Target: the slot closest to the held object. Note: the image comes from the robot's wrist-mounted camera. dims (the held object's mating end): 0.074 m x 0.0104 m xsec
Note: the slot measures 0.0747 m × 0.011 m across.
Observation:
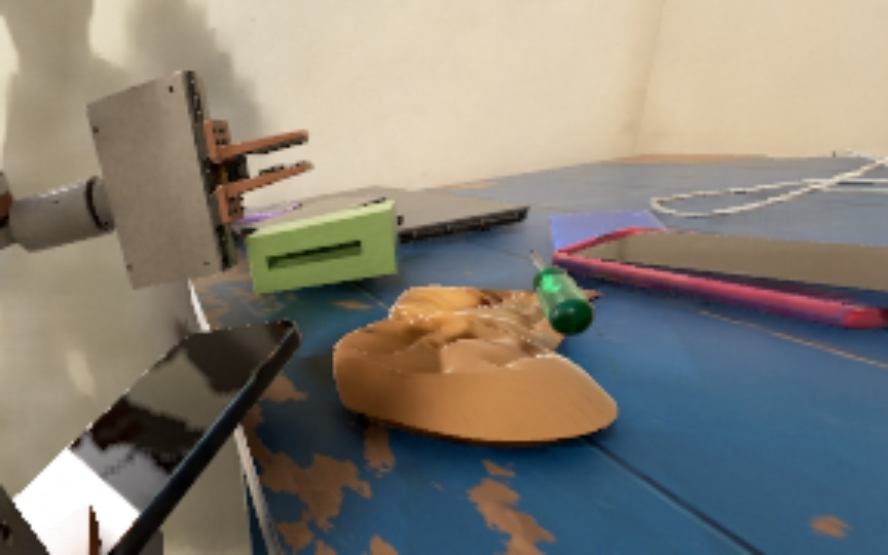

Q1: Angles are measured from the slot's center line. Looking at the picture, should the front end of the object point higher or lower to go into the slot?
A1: lower
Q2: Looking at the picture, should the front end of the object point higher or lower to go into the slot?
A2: lower
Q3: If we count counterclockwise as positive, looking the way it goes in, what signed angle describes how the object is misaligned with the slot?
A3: 5.7°
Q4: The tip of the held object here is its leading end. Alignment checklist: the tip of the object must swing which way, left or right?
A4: left
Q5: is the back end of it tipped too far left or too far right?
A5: left
